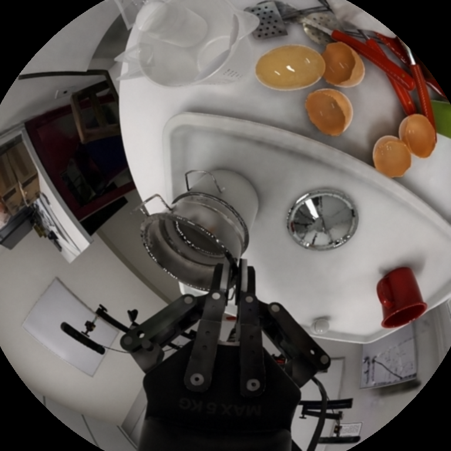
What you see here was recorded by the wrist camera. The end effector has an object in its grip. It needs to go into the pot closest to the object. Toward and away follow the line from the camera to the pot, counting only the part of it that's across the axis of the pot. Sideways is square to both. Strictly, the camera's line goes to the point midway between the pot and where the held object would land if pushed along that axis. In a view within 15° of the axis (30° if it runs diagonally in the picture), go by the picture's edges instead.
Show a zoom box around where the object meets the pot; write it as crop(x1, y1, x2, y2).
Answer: crop(110, 150, 280, 320)
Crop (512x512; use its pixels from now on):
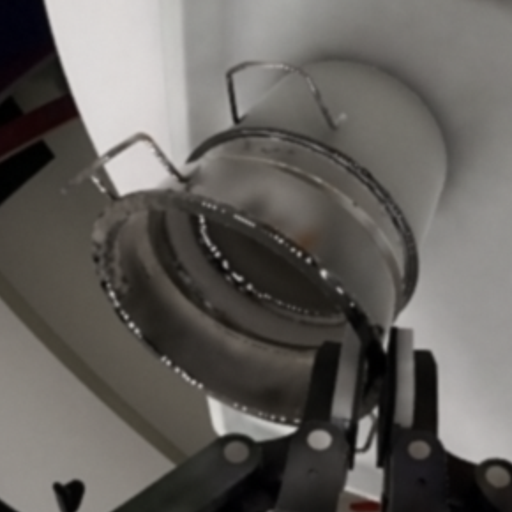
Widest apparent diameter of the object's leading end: 230 px
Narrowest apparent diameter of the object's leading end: 156 px
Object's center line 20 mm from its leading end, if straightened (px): (266, 276)
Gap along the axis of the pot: 3 mm
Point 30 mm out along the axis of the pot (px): (251, 304)
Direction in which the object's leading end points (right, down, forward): [0.34, -0.61, 0.72]
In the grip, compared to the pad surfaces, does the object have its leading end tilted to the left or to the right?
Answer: Right
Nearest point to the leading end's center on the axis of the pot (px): (284, 252)
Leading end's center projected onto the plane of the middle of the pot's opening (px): (295, 231)
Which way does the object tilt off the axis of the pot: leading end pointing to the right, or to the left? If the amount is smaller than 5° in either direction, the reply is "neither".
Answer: neither
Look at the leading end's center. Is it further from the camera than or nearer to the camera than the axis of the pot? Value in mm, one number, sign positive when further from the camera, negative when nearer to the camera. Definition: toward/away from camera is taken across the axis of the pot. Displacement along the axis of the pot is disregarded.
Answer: -8
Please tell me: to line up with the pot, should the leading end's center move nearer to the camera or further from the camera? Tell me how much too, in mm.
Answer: 8 mm further
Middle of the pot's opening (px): (288, 245)
